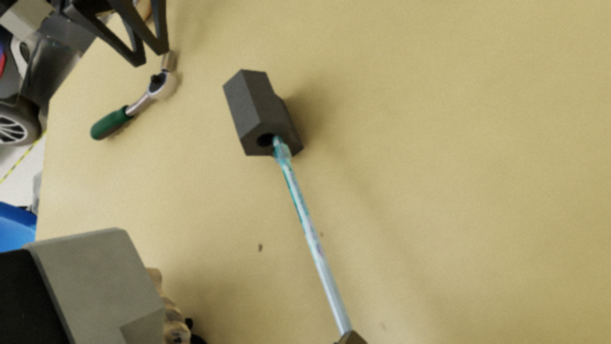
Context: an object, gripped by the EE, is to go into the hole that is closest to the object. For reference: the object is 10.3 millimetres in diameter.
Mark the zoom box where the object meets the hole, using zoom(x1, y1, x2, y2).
zoom(220, 100, 320, 200)
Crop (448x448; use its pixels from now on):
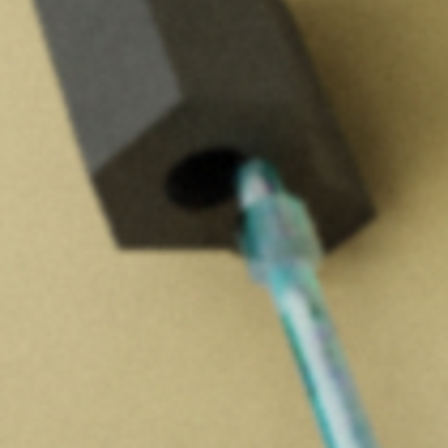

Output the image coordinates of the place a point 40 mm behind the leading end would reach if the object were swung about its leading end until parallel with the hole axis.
[340, 401]

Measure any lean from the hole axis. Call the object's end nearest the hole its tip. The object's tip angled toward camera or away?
away

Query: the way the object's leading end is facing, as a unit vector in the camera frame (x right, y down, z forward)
[-0.30, -0.73, 0.61]

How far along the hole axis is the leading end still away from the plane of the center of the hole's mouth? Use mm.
1.8 mm

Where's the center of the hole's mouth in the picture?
[208, 179]

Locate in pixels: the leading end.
[252, 172]
